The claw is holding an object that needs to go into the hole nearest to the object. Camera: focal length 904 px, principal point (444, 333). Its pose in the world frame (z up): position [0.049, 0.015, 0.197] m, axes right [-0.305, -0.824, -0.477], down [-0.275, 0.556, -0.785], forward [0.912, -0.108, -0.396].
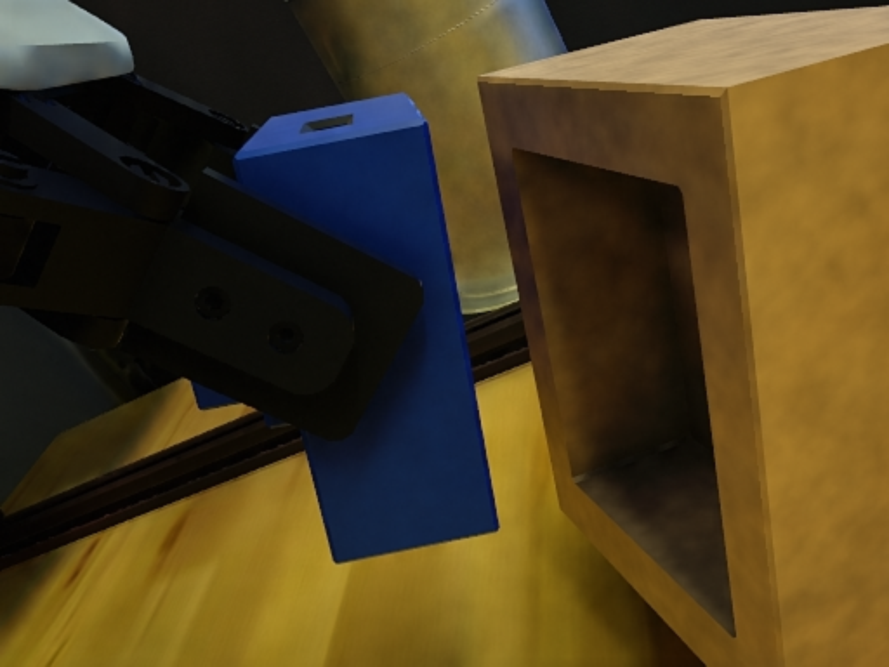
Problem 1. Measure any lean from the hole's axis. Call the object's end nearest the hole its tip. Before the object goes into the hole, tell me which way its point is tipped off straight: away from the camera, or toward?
Toward
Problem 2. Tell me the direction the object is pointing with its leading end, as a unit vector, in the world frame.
[-0.22, -0.92, -0.33]
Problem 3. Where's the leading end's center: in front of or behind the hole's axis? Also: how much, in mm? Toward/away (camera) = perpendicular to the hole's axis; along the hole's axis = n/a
behind, 16 mm
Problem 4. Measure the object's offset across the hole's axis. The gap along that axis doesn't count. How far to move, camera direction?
16 mm toward the camera.
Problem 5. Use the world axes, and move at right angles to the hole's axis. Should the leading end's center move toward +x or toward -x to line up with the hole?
-x
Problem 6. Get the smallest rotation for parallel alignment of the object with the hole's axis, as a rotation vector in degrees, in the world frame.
[-2, -4, 12]
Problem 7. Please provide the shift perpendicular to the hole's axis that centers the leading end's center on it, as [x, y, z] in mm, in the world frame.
[-24.4, 5.1, -16.2]
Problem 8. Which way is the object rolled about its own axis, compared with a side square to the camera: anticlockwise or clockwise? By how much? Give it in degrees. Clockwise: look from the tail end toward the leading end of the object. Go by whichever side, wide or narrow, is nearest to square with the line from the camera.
clockwise, 16.9 degrees
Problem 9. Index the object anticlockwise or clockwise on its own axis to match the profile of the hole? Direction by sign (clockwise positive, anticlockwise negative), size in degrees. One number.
+0.6
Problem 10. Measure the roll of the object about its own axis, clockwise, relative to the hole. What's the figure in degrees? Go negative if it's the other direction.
-0.6
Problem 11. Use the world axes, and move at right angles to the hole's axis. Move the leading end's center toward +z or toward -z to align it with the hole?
-z
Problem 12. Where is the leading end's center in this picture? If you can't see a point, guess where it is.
(450, 293)
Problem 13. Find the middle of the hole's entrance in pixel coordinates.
(613, 371)
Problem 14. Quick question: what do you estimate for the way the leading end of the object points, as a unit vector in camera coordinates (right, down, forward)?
[0.98, -0.19, 0.03]
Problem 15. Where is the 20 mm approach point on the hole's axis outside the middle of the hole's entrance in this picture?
(519, 404)
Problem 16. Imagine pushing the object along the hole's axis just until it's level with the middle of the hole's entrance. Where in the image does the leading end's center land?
(547, 263)
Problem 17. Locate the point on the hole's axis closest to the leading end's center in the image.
(509, 407)
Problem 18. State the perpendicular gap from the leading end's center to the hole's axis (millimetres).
30 mm
